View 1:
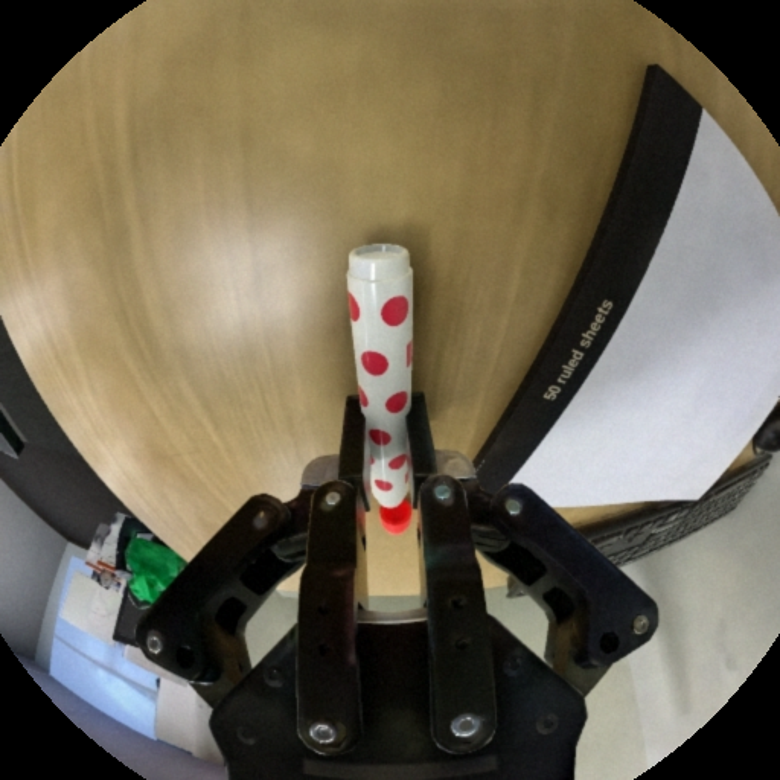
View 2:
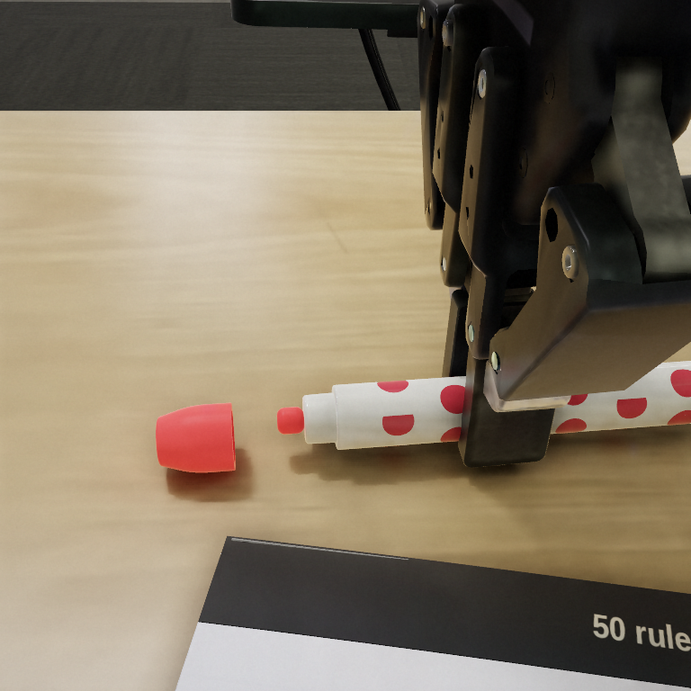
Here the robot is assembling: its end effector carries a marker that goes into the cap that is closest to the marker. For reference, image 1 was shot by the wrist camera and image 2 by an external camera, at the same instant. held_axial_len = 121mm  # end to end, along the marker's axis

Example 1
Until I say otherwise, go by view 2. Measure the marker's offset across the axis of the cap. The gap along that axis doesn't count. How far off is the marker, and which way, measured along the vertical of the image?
3.0 mm toward the top

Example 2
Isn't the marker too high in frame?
Yes

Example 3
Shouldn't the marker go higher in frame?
No
